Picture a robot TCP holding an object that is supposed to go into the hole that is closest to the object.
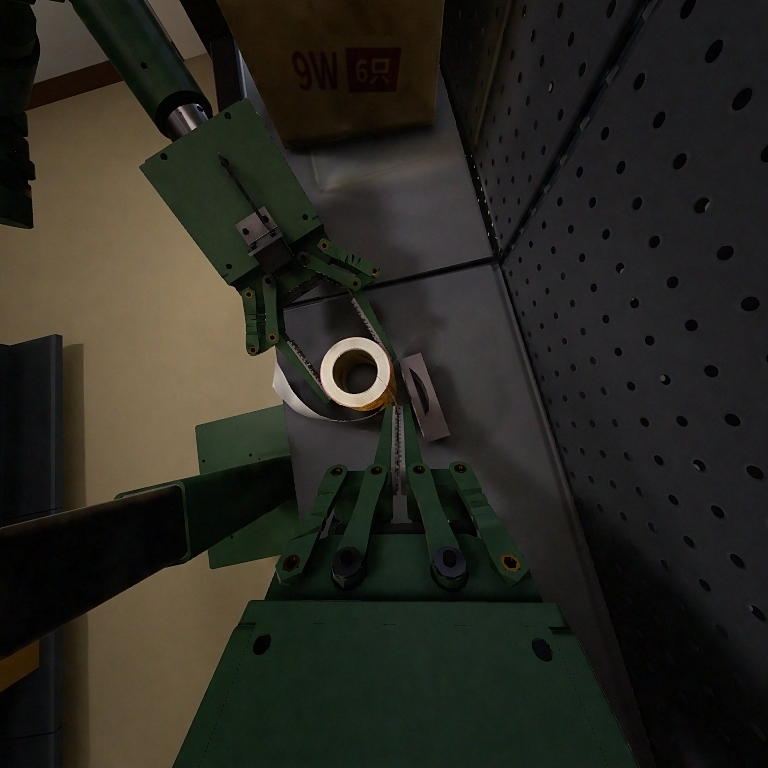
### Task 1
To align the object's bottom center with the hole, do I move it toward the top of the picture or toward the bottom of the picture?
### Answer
Up
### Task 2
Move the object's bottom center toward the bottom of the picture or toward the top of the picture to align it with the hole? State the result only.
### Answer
Up
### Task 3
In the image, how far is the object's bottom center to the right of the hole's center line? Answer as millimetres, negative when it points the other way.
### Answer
-26.1
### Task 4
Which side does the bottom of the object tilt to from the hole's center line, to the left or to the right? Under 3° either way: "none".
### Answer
none
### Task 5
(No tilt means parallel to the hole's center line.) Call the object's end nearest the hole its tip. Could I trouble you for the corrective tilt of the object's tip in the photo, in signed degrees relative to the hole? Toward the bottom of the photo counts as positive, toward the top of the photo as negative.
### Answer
+4°
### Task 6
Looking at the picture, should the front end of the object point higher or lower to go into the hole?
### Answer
lower
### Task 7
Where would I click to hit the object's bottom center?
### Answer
(393, 406)
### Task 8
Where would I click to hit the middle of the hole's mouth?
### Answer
(422, 391)
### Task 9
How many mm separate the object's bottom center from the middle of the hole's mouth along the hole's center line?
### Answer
Hard to tell from nearly end-on: probably 8 to 35 mm. A side view would help.
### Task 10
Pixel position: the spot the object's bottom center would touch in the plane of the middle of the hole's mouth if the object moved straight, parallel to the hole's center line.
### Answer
(394, 407)
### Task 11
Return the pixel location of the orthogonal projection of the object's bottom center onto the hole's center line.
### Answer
(422, 388)
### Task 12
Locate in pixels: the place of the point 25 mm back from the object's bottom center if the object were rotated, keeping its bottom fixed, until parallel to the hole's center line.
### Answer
(391, 404)
